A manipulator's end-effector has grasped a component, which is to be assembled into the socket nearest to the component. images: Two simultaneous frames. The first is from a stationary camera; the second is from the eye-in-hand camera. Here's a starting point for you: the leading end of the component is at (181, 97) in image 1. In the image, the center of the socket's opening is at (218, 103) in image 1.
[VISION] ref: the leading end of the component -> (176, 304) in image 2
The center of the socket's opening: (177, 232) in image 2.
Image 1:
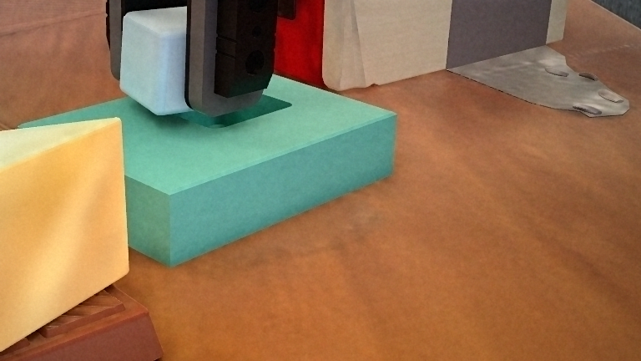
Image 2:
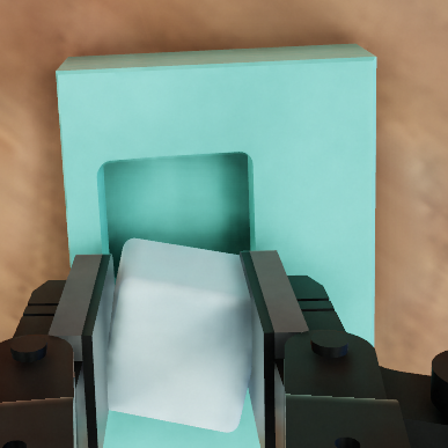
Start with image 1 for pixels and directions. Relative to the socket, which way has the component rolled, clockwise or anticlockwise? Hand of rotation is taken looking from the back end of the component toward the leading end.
Clockwise

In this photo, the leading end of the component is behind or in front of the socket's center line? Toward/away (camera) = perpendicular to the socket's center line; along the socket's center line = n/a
In front

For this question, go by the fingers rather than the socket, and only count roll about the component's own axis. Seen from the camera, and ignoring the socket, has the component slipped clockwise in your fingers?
Yes

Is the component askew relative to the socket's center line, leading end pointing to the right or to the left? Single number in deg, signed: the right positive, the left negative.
-0.7
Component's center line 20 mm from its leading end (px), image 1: (181, 25)
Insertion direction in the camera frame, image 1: [-0.05, 0.92, 0.39]
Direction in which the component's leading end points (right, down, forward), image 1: [-0.06, 0.92, 0.38]
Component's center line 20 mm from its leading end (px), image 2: (177, 355)
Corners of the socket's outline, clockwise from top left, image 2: (95, 157), (253, 151), (257, 304), (105, 308)
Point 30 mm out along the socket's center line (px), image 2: (177, 298)
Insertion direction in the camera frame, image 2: [0.06, -0.21, 0.97]
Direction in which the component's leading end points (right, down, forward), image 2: [0.05, -0.20, 0.98]
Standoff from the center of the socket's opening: 4 mm
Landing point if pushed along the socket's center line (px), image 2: (176, 295)
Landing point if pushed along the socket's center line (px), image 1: (181, 113)
